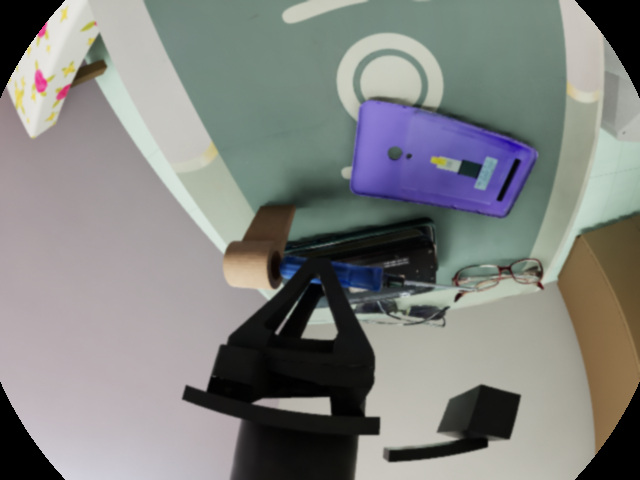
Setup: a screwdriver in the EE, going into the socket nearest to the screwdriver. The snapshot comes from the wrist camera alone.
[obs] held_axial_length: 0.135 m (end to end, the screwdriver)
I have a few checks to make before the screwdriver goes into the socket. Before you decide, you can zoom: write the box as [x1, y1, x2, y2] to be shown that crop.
[240, 200, 370, 330]
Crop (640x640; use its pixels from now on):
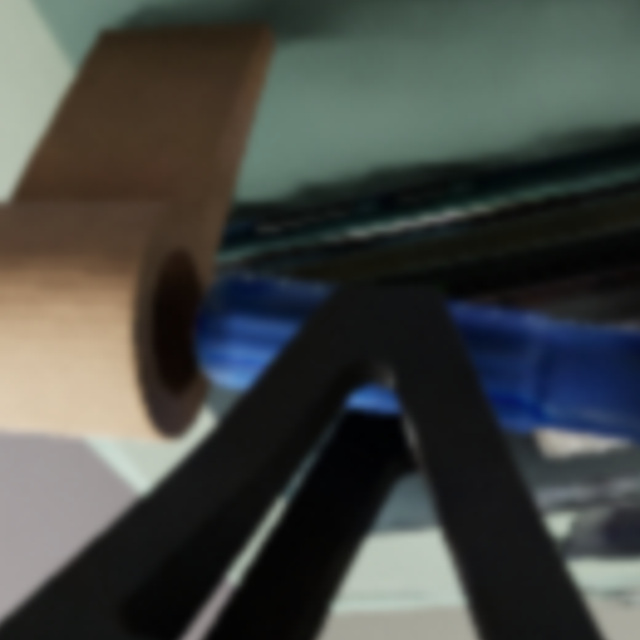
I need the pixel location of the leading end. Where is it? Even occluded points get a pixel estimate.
(208, 324)
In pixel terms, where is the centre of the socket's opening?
(179, 322)
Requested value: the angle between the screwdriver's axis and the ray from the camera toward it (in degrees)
66°
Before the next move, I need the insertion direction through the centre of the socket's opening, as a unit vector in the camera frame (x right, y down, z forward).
[-0.98, 0.00, 0.18]
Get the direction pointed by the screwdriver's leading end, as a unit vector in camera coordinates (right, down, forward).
[-0.95, -0.10, 0.28]
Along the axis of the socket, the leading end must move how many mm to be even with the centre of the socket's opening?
2.7 mm
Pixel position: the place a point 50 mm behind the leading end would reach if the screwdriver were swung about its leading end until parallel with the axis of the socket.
(561, 332)
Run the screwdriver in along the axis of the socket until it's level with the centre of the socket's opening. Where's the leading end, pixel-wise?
(190, 323)
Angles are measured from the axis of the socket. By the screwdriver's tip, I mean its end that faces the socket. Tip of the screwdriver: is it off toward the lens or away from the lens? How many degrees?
Away from the lens, 5°
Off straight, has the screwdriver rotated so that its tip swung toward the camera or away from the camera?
Away from the camera
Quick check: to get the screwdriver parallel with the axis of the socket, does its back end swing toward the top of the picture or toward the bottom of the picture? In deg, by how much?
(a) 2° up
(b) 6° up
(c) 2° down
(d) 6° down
b
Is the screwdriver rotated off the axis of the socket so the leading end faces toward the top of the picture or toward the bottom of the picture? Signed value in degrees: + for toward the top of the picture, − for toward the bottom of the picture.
6
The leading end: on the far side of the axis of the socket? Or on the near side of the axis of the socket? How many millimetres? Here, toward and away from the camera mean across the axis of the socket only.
Far side, 4.7 mm
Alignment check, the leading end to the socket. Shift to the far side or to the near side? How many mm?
Near side, 4.7 mm
